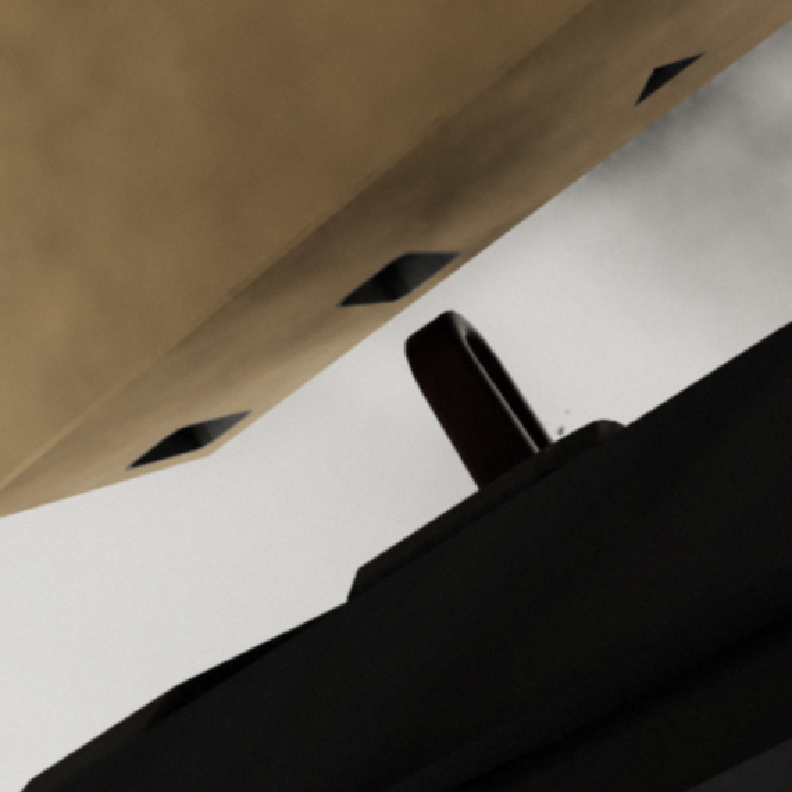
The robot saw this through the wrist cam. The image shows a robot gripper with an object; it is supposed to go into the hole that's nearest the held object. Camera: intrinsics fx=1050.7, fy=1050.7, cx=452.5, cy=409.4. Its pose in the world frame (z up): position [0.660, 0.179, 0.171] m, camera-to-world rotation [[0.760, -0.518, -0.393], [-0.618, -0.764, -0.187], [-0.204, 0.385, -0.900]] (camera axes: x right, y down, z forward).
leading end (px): (429, 322)
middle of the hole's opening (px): (400, 278)
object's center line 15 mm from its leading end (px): (489, 418)
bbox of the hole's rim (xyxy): [335, 253, 460, 306]
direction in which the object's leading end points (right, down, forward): [-0.52, -0.84, 0.11]
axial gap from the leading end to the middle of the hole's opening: 6.5 mm
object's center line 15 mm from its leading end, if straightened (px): (489, 418)
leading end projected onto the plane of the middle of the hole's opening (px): (403, 281)
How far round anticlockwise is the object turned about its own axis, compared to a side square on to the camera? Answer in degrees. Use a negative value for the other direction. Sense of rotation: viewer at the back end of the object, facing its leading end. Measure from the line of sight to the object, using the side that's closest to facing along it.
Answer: +13.9
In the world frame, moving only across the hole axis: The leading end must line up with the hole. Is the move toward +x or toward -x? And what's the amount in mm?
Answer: +x, 0.6 mm
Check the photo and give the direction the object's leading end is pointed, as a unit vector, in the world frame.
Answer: [0.00, 0.95, -0.32]
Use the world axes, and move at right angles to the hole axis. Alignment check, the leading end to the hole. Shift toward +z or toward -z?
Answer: +z
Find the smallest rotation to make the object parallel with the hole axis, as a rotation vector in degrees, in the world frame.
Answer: [1, 0, 0]
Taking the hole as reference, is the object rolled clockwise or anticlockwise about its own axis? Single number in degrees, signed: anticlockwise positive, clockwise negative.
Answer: -7.8
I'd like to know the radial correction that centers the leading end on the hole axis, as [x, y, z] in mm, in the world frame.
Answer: [0.6, 0.6, 1.8]
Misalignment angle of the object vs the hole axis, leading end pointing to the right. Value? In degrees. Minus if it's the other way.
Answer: +0.2
